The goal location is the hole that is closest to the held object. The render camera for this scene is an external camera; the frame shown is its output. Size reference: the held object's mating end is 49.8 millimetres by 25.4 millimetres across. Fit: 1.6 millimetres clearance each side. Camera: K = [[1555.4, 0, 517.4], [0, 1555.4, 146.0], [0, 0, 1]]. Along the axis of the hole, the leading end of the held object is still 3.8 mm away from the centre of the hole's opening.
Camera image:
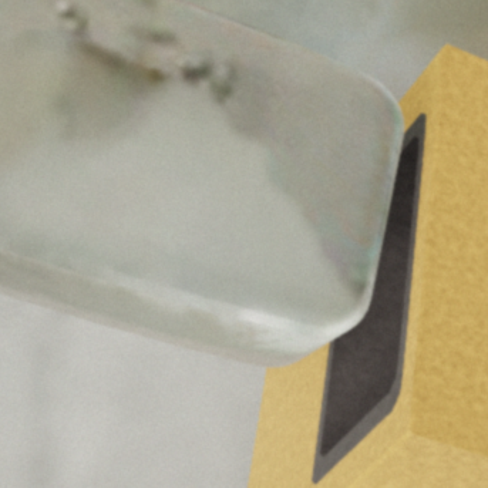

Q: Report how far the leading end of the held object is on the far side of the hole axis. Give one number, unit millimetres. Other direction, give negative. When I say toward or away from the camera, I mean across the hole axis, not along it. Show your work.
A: Leading end at (361,234), hole at (371,290)
Gap along the axis ≈ 3.8 mm
Pushed straight in, it lands at (380,241)
Its miss has a component of 7.5 px to the far side
Scale that way ≈ 1.79 px/mm
Offset = 7.5 / 1.79 = 4.2 mm
So: 4.2
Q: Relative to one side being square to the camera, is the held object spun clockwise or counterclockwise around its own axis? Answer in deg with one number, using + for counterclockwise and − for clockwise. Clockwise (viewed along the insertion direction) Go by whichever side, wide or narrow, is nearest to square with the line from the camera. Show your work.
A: Across its leading end, its midline runs from (339,342) to (382,134)
Square to the camera, that would run from (322,344) to (399,126)
So it's rolled about 24° counterclockwise
So: 24
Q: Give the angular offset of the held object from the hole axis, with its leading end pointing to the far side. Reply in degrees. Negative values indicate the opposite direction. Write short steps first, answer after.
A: Leading end at (361,234)
50 mm back along its center line: (85,139)
If it were straight, that would be at (86,135)
The difference has a component of 0.5 px to the near side
At about 0.77 px/mm, that's 0.5 / 0.77 = 0.6 mm
Its rear end leans asin(0.6 / 50) = 1° that way, so its leading end points to the far side
So: 1
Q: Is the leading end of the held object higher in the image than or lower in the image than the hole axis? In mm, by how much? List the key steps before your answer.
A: Leading end at (361,234), hole at (371,290)
Gap along the axis ≈ 3.8 mm
Pushed straight in, it lands at (380,241)
Its miss has a component of 49.4 px toward the top of the picture
Scale that way ≈ 5.75 px/mm
Offset = 49.4 / 5.75 = 8.6 mm
So: 8.6 mm higher
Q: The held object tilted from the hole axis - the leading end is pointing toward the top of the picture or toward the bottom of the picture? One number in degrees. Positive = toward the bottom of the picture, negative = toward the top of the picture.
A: -1
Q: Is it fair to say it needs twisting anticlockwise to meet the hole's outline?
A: Yes
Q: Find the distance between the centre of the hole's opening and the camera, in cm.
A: 27.2 cm
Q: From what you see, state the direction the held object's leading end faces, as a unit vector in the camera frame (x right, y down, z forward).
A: [0.86, 0.33, 0.38]
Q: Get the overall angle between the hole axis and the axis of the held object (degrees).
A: 1
